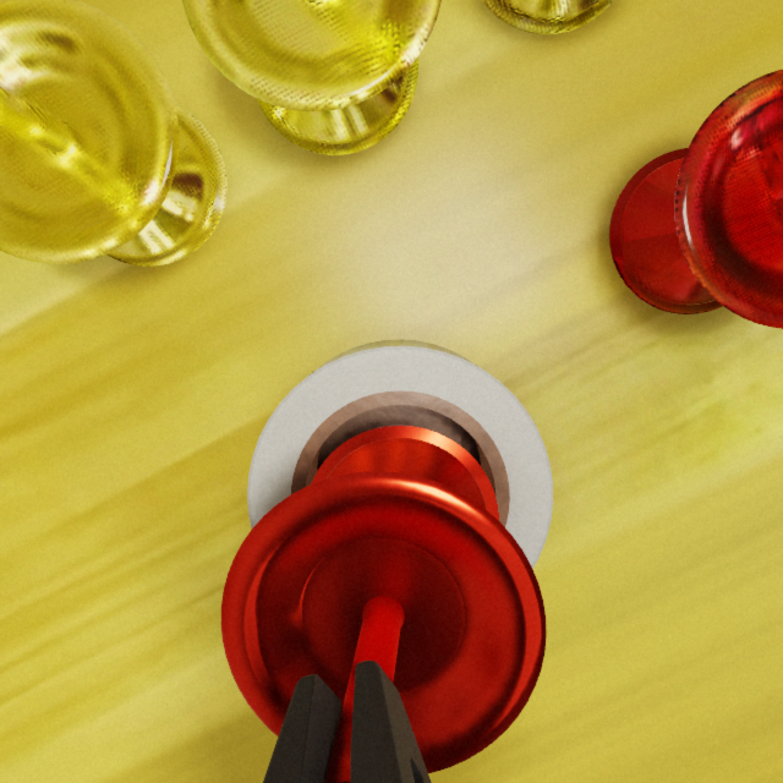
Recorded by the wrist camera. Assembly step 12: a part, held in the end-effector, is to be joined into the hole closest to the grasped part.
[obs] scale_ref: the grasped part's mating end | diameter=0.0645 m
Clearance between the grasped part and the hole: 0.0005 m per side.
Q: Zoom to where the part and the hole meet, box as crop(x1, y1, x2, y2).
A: crop(170, 260, 540, 630)
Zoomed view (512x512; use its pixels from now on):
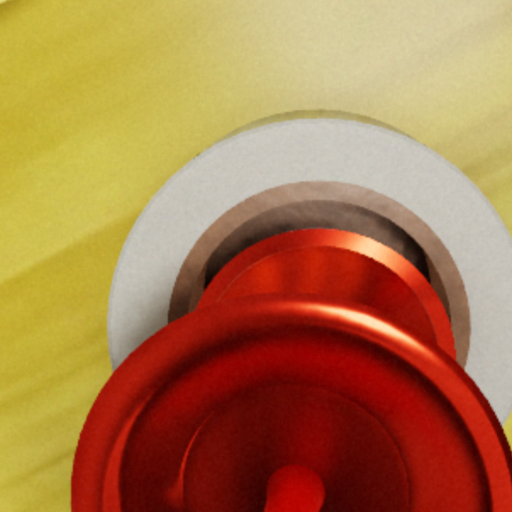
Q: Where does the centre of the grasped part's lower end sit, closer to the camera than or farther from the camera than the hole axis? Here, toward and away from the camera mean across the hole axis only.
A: farther
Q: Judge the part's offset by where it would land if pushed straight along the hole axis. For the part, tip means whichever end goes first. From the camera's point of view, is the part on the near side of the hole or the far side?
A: The far side.
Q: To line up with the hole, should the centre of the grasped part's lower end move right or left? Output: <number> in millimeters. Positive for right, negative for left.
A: 0
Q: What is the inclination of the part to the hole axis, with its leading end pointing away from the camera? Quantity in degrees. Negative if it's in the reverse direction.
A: -1
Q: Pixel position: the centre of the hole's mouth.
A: (319, 330)
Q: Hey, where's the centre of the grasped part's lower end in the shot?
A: (320, 357)
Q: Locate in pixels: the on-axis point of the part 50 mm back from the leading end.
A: (303, 446)
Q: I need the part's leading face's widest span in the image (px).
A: 266 px
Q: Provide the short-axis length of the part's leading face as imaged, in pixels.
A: 253 px
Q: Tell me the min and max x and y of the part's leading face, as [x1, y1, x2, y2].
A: [189, 227, 454, 483]
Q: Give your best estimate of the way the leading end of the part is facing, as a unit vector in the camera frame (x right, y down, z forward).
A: [0.08, -0.14, 0.99]
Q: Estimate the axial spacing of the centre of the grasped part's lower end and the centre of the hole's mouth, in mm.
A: 6 mm
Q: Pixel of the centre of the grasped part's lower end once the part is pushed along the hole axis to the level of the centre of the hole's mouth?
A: (320, 350)
